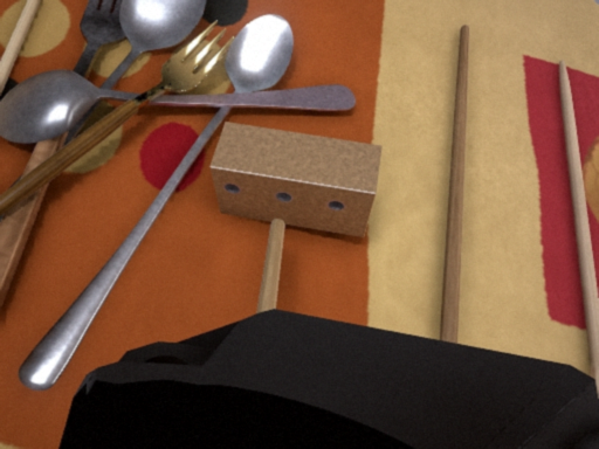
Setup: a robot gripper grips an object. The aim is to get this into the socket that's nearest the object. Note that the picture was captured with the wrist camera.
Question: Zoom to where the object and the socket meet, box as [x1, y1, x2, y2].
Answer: [200, 140, 360, 300]
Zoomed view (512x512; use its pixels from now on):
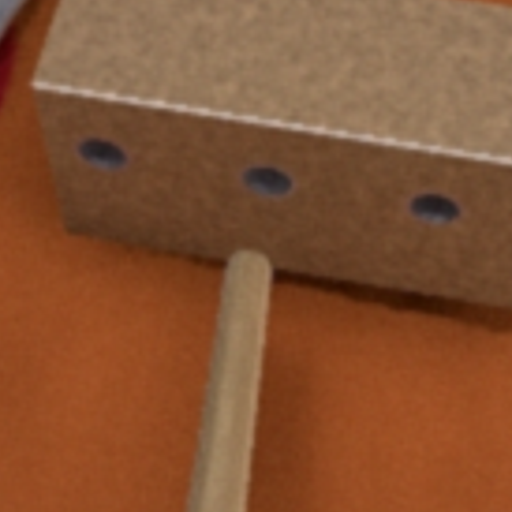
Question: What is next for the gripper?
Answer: Swing the object's tail end 4 deg left and 17 deg farther from the camera, pivoting on its leading end. Move the object 4.7 mm farther from the camera. Then push it straight in.
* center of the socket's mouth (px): (267, 181)
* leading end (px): (249, 262)
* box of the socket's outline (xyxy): [242, 166, 291, 195]
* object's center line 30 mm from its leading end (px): (222, 465)
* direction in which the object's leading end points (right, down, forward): [0.06, -0.69, 0.72]
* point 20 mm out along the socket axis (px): (233, 323)
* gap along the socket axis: 14.3 mm
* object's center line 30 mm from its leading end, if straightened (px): (192, 502)
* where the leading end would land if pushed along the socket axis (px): (274, 161)
